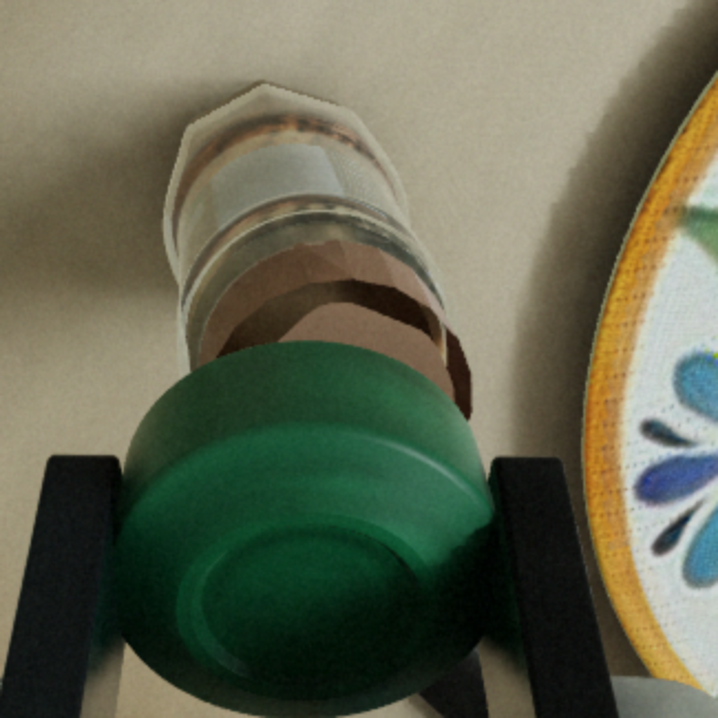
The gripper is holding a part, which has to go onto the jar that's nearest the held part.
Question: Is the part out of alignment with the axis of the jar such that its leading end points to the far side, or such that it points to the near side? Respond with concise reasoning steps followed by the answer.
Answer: Leading end at (303, 489)
10 mm back along its center line: (305, 549)
If it were straight, that would be at (312, 534)
The difference has a component of 13.3 px to the far side
At about 8.08 px/mm, that's 13.3 / 8.08 = 1.6 mm
Its rear end leans asin(1.6 / 10) = 9° that way, so its leading end points to the near side
Answer: Near side
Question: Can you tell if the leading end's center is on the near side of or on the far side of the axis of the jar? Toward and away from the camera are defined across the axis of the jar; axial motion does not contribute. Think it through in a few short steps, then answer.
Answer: Leading end at (303, 489), jar at (342, 413)
Gap along the axis ≈ 23.1 mm
Pushed straight on, it lands at (286, 402)
Its miss has a component of 23.2 px to the near side
Scale that way ≈ 6.95 px/mm
Offset = 23.2 / 6.95 = 3.3 mm
Answer: Near side
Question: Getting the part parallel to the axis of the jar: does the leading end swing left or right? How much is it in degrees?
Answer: Left, 6 degrees
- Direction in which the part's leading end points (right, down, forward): [-0.05, -0.59, 0.81]
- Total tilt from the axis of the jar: 11 degrees
